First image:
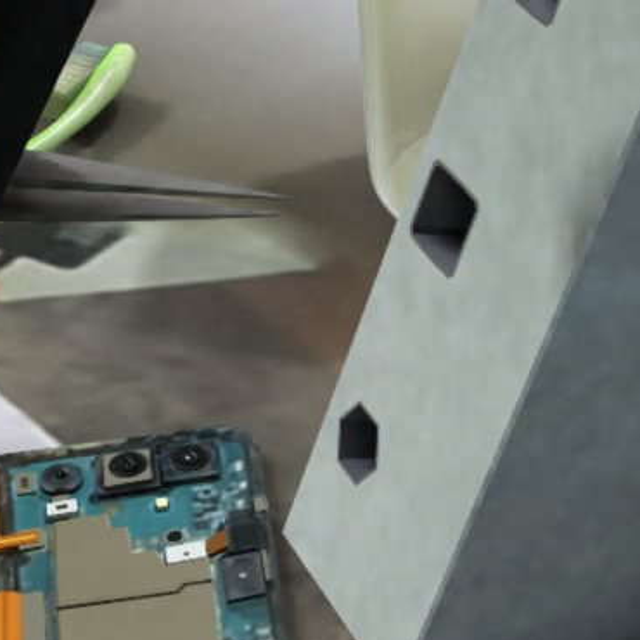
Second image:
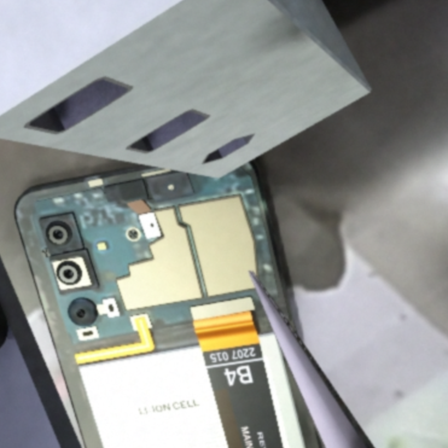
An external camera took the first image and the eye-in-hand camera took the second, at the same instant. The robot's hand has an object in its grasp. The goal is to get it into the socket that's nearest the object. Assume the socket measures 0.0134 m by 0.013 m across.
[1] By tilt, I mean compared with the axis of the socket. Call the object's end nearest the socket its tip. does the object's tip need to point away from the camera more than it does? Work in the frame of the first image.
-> no

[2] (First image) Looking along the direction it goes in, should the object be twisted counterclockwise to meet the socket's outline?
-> Yes.

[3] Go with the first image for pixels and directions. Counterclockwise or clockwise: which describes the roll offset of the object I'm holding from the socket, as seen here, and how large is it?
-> Clockwise, 6°.

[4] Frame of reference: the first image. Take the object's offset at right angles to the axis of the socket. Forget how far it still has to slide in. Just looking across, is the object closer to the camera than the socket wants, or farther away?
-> closer
